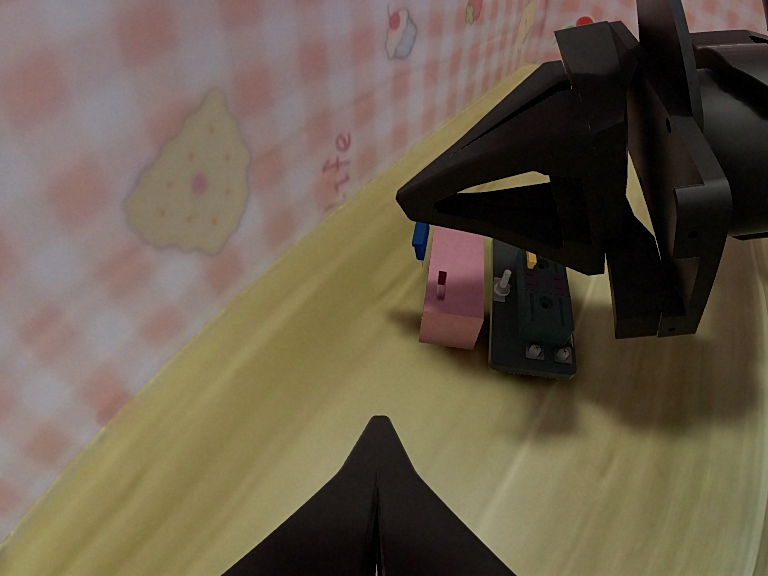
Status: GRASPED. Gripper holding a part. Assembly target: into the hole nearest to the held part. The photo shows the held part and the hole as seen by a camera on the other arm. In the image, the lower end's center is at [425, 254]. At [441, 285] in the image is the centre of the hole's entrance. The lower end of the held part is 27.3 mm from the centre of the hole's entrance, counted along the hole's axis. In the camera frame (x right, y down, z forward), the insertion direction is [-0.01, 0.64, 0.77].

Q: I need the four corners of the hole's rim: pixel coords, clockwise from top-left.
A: [439, 270], [446, 271], [444, 300], [435, 299]
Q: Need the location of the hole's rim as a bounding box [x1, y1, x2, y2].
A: [435, 270, 446, 300]
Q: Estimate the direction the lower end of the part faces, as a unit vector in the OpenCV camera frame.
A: [0.19, 0.55, 0.81]
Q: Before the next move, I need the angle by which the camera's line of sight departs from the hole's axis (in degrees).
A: 40.9 degrees
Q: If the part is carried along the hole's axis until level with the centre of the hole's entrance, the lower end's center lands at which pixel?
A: [420, 293]
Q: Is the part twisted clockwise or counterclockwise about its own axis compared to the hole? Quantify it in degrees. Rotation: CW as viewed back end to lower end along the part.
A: clockwise, 2.5 degrees
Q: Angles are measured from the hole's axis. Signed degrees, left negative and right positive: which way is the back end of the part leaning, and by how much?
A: -10.2°
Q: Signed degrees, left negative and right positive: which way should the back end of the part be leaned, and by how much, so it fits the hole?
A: +10.2°
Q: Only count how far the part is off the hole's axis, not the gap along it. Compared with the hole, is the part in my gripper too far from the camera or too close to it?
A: It's too close to the camera.
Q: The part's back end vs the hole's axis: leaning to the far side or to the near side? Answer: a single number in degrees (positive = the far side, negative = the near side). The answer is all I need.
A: -7.6
